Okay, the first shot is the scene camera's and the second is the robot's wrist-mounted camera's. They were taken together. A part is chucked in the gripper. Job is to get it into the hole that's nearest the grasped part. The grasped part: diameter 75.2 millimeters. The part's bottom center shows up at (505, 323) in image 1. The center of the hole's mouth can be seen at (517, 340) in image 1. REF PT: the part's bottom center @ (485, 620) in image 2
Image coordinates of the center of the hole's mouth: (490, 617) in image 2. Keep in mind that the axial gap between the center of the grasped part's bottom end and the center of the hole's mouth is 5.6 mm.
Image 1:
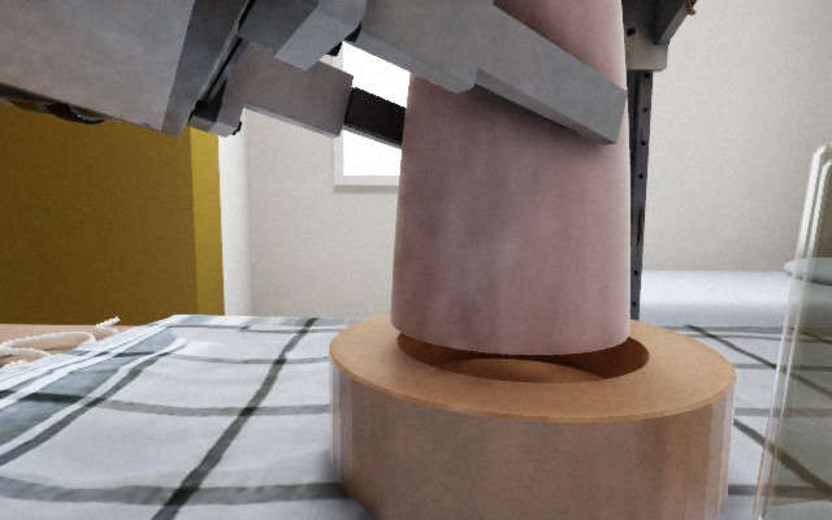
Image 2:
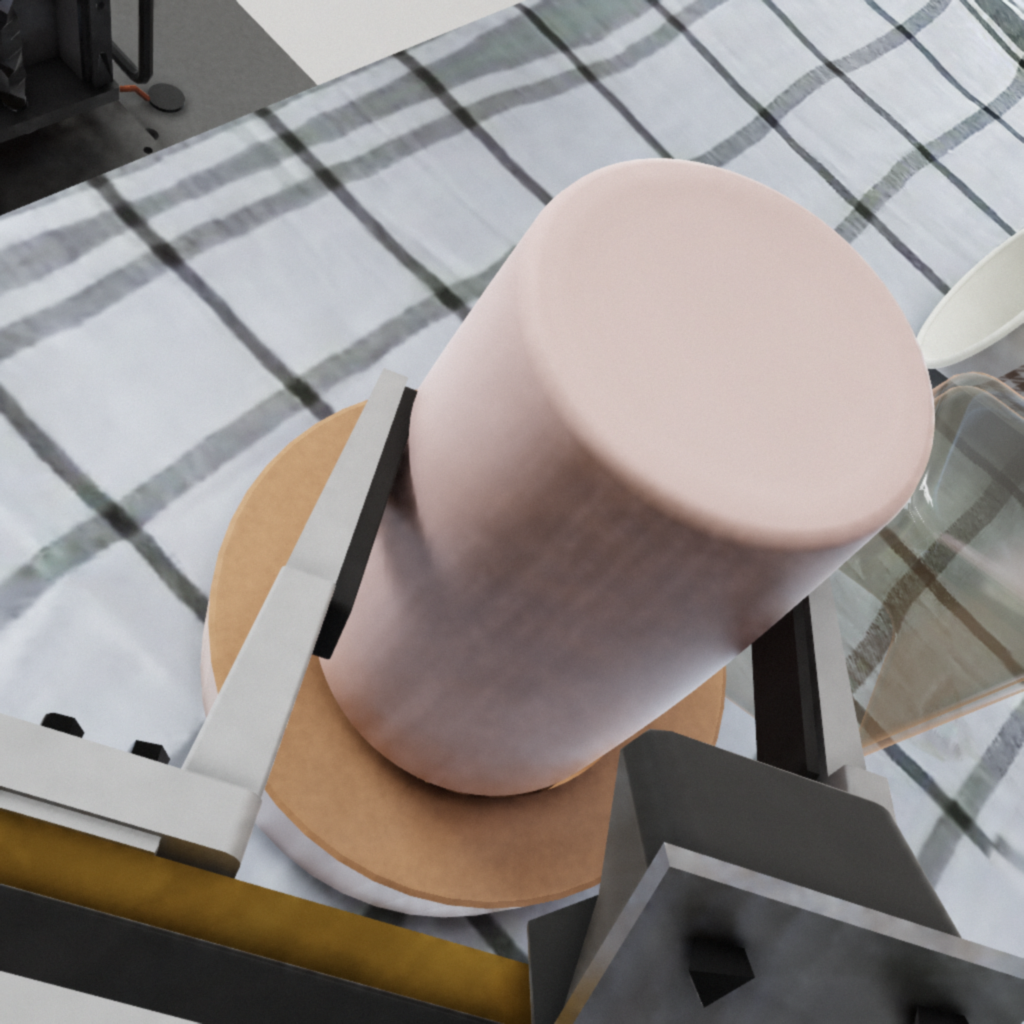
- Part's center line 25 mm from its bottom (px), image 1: (507, 247)
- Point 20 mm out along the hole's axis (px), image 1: (519, 280)
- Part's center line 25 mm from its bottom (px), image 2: (523, 578)
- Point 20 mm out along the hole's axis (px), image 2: (519, 587)
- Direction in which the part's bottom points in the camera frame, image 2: [-0.32, 0.43, 0.84]
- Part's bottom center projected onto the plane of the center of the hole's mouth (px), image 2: (477, 628)
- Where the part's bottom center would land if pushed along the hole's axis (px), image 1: (504, 340)
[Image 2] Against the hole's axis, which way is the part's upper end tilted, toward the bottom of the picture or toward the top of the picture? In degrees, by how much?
1° up
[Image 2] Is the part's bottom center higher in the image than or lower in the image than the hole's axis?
Lower
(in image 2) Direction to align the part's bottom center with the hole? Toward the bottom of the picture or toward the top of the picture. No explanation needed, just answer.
Up
